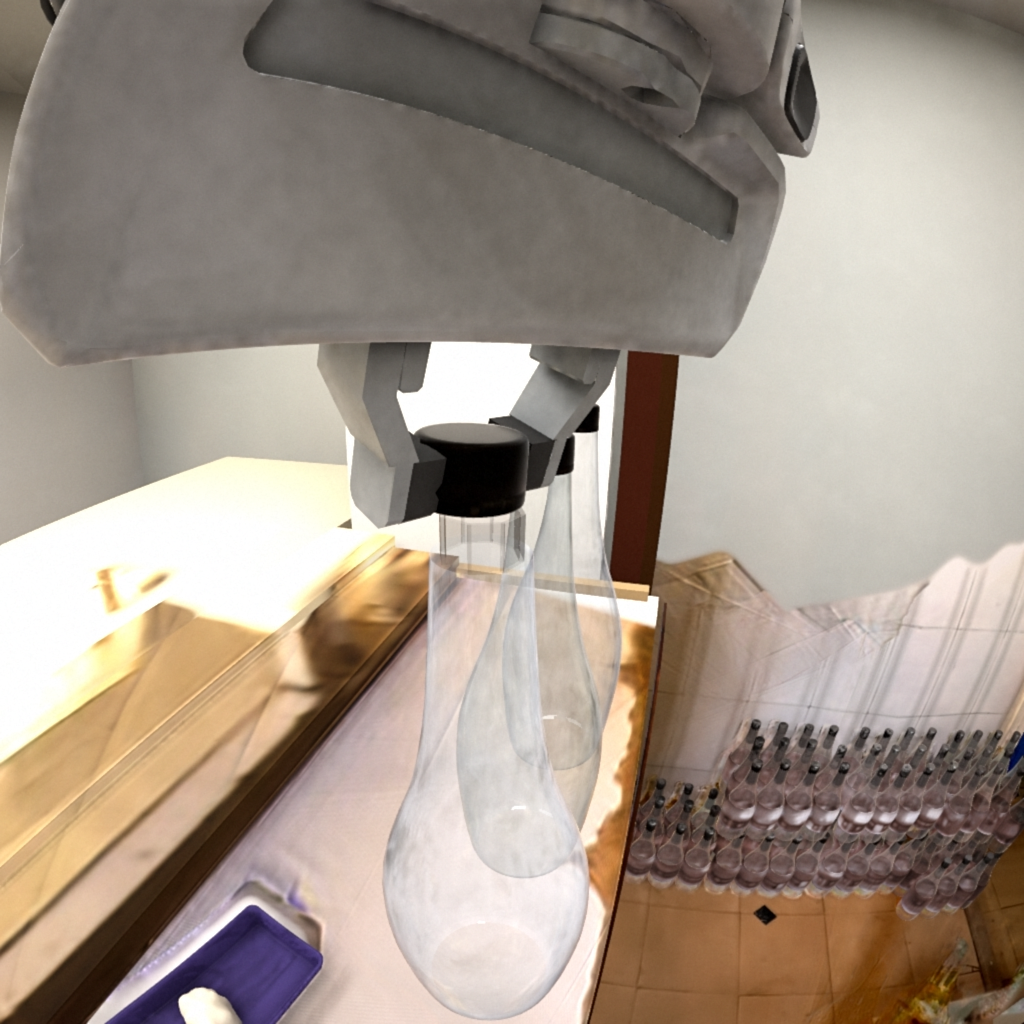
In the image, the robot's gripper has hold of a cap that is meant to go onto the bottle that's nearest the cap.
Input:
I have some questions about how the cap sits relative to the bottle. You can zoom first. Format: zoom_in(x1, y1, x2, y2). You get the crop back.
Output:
zoom_in(370, 410, 570, 610)
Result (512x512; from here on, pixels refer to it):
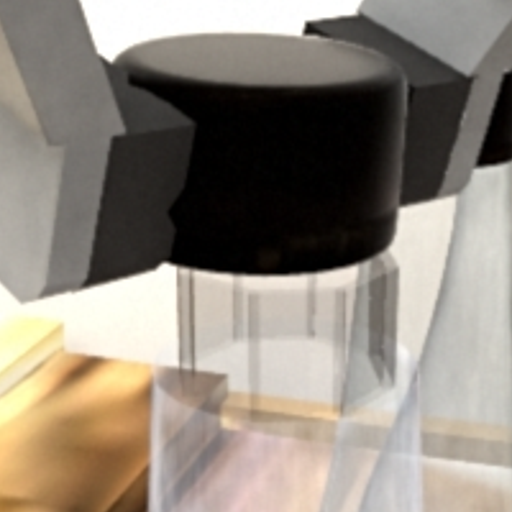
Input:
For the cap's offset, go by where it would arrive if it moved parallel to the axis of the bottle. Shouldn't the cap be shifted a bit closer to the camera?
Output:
No
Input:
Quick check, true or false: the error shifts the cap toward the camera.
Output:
True
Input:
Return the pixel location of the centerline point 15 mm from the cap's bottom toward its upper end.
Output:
(257, 82)
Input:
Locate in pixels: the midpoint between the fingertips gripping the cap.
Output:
(221, 227)
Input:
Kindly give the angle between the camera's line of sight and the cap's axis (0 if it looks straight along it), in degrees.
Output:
71°
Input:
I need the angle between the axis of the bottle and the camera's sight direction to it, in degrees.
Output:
71°
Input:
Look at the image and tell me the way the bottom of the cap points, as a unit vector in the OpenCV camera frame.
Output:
[-0.07, 0.94, 0.34]
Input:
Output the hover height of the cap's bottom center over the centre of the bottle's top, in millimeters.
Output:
4.6 mm
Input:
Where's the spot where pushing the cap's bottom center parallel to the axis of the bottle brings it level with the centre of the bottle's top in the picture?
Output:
(251, 267)
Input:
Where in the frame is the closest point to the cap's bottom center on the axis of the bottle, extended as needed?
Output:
(284, 215)
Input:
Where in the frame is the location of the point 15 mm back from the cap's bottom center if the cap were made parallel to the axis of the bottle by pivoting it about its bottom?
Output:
(251, 81)
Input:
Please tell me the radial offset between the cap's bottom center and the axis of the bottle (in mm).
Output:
5.0 mm
